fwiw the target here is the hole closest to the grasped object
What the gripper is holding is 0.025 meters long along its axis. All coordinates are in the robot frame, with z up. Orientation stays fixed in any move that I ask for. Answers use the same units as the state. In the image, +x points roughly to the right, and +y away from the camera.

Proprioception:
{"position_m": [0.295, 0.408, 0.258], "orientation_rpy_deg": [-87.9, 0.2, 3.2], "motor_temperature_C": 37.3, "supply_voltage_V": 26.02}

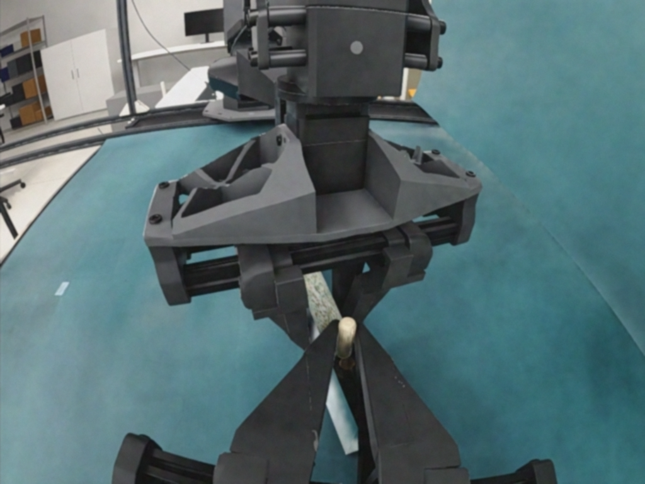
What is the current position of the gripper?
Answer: [0.295, 0.408, 0.258]
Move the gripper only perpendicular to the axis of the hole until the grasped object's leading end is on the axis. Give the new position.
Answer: [0.298, 0.404, 0.258]
